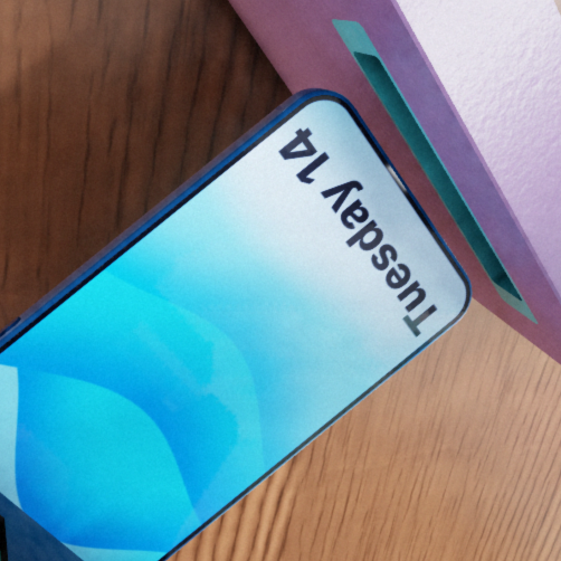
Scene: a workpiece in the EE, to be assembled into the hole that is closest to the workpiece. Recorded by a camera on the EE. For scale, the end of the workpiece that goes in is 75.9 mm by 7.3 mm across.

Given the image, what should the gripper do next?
Roll the workpiece 5 degrees clockwise, as seen from its tail end. Shift the workpiece 3.9 mm down in the image and 4.1 mm closer to the camera. Then push it straight in.
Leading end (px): (408, 192)
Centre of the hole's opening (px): (443, 185)
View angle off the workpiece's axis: 75 degrees
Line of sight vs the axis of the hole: 74 degrees
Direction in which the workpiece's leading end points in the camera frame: [0.78, -0.63, 0.01]
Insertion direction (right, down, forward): [0.78, -0.63, -0.02]
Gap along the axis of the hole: 6.4 mm
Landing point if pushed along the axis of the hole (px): (428, 176)
